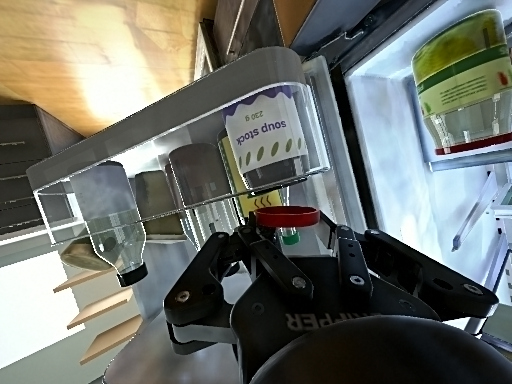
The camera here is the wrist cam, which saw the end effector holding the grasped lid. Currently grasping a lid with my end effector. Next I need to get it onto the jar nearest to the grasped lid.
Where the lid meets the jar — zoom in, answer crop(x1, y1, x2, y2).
crop(240, 150, 350, 260)
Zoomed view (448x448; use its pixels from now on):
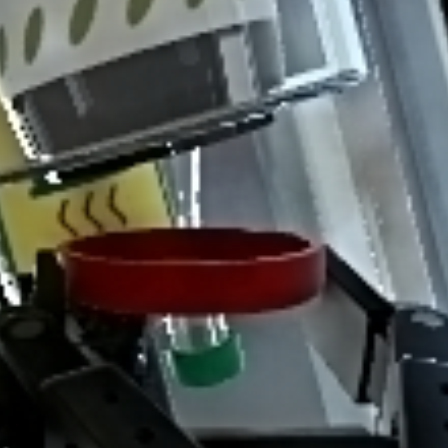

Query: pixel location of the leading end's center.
(184, 242)

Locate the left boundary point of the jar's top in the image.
(49, 180)

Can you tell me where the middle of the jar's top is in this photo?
(160, 150)

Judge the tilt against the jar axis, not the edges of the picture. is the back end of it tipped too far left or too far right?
left

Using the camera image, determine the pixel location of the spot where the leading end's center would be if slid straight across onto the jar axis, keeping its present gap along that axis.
(184, 242)

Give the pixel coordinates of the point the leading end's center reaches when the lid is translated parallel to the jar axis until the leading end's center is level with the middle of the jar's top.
(160, 151)

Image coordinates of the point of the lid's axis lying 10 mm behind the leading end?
(185, 282)

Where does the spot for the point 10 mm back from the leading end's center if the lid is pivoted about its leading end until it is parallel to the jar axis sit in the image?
(194, 280)

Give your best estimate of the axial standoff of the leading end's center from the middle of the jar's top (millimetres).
23.5

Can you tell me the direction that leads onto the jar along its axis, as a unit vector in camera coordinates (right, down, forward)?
[-0.26, -0.96, -0.06]

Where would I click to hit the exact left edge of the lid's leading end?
(57, 244)

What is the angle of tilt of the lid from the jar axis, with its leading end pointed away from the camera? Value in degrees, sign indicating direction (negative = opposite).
4

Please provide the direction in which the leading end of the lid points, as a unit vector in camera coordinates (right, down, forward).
[-0.03, -1.00, -0.02]

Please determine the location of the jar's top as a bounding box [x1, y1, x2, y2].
[49, 120, 277, 182]
